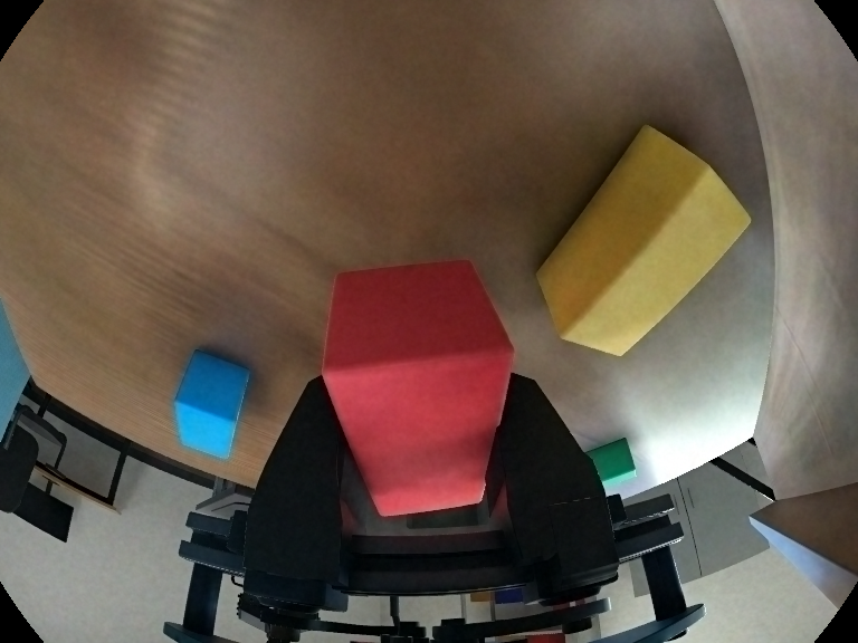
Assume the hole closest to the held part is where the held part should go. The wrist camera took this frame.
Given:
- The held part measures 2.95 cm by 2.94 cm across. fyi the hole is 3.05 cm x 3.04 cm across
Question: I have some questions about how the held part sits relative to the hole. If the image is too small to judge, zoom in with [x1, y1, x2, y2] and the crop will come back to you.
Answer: [210, 270, 580, 640]
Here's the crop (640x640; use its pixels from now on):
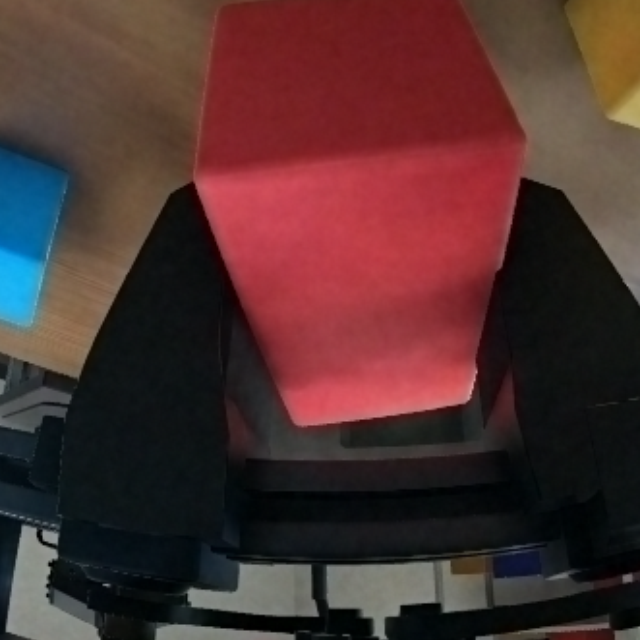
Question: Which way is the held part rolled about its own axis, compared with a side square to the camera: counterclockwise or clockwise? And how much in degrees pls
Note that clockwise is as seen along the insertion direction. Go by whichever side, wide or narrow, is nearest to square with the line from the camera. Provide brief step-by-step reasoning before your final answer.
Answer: Across its leading end, its midline runs from (288, 352) to (453, 330)
Square to the camera, that would run from (287, 348) to (453, 334)
So it's rolled about 3° counterclockwise
So: 3° counterclockwise
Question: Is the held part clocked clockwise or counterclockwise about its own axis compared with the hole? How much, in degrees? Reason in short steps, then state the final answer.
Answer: Across its leading end, its midline runs from (288, 352) to (453, 330)
Matched to the hole, that would run from (288, 344) to (454, 338)
So it's rolled about 6° counterclockwise
So: 6° counterclockwise
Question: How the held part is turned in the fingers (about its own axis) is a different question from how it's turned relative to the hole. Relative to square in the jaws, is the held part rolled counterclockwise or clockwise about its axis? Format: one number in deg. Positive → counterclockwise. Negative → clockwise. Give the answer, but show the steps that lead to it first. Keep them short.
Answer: Across its leading end, its midline runs from (288, 352) to (453, 330)
Square in the fingers, that would run from (288, 344) to (454, 338)
So it's rolled about 6° counterclockwise
So: +6
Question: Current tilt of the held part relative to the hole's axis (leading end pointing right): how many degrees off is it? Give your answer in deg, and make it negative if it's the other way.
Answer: +1
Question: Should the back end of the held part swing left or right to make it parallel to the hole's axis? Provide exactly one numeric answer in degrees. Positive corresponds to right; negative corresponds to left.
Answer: +1
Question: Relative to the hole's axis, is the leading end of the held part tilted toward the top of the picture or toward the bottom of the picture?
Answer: down
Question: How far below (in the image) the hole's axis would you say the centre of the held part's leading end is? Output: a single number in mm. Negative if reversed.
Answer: +0.7
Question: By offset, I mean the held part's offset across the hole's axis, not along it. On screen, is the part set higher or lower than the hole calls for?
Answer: lower
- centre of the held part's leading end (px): (371, 342)
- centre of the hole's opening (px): (408, 378)
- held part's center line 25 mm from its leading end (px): (363, 264)
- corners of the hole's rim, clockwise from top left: (338, 318), (470, 311), (484, 439), (339, 448)
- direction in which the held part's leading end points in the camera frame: [0.03, 0.78, 0.63]
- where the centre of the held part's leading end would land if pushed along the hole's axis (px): (375, 382)
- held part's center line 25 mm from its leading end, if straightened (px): (365, 286)
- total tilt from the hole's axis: 8°
